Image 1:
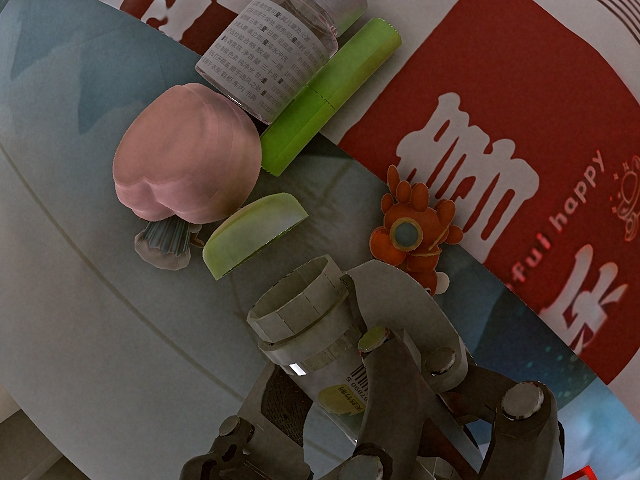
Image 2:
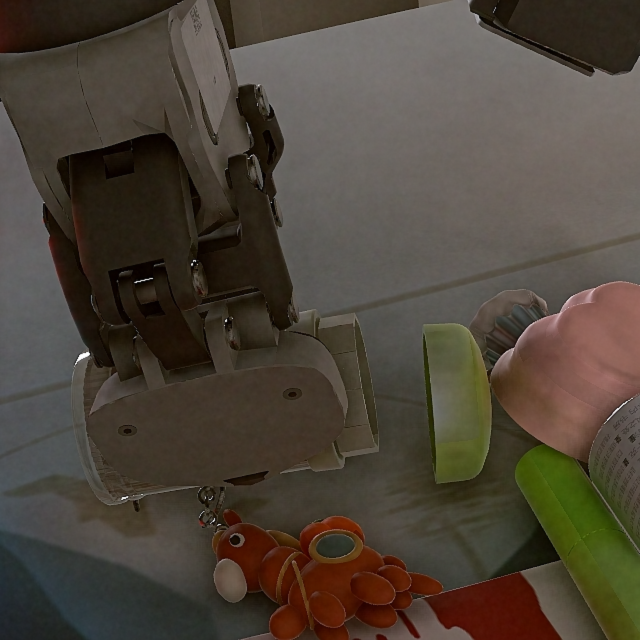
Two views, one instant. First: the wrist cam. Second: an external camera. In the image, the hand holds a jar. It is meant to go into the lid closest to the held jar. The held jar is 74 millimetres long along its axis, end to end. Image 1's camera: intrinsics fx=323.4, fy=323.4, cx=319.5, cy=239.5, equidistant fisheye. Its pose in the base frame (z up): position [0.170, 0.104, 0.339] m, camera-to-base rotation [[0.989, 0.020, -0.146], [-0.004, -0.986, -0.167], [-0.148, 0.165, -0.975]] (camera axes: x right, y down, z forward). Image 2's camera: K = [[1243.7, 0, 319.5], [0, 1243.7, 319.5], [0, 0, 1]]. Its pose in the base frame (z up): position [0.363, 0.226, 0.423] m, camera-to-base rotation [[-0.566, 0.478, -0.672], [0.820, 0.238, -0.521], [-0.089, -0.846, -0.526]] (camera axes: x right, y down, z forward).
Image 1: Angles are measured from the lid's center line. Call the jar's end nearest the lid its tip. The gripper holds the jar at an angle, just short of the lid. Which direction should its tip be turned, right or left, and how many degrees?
Right, 2.0 degrees

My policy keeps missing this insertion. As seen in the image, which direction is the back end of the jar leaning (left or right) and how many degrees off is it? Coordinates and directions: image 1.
Right, 2.0 degrees

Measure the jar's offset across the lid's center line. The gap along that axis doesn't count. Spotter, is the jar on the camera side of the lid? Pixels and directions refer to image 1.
Yes

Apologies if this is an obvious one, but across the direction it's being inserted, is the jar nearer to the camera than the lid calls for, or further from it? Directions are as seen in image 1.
nearer

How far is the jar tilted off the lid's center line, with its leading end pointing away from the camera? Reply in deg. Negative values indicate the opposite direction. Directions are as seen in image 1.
-6.1
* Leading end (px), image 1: (288, 286)
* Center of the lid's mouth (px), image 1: (262, 247)
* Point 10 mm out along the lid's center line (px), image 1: (277, 269)
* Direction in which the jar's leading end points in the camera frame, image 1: [-0.58, -0.80, -0.17]
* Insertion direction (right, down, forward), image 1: [-0.57, -0.82, -0.06]
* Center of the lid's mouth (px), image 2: (429, 403)
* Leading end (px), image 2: (366, 382)
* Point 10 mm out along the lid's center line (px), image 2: (392, 406)
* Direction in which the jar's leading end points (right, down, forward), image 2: [0.98, -0.17, -0.11]
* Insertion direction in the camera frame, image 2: [1.00, -0.08, -0.04]
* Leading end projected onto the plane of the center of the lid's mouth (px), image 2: (428, 377)
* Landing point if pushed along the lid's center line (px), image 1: (260, 248)
